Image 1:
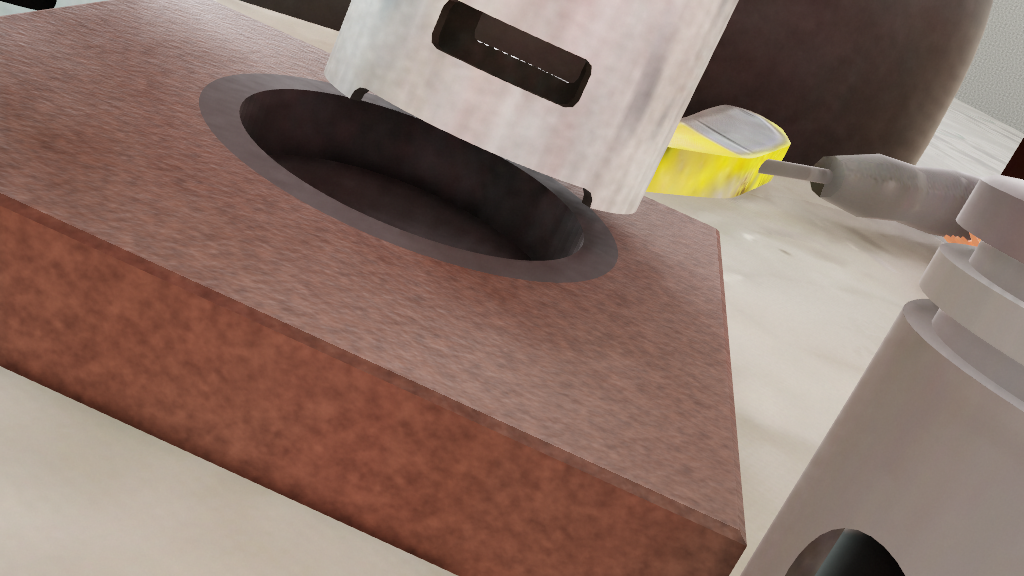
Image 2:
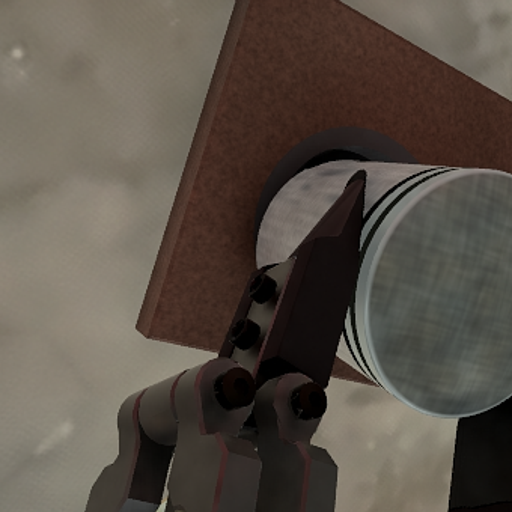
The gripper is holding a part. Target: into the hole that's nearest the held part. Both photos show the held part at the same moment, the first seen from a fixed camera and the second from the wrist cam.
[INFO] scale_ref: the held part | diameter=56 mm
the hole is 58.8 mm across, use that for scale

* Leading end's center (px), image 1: (483, 138)
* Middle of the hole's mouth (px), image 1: (418, 168)
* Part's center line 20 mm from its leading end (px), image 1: (533, 25)
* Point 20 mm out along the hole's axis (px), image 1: (463, 54)
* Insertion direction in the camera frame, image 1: [-0.38, 0.85, 0.36]
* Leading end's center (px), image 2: (342, 249)
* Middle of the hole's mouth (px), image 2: (356, 235)
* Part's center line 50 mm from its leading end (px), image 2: (429, 281)
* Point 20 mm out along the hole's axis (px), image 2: (388, 237)
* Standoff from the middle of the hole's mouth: 7.3 mm
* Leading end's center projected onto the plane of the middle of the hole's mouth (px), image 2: (331, 248)
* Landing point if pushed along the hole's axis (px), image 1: (467, 177)
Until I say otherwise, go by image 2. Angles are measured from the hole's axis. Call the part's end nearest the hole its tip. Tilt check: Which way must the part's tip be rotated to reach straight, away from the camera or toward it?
The tip must be rotated 1.9° toward the camera.
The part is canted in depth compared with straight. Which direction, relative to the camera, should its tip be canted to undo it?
Toward the camera
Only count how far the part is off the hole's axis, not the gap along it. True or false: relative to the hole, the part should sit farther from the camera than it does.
True
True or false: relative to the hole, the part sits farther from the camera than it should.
False
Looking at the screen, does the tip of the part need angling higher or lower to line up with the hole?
Lower
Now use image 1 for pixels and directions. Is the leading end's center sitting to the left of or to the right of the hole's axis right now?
Right
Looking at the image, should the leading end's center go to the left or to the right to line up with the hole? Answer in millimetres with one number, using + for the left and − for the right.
8.1
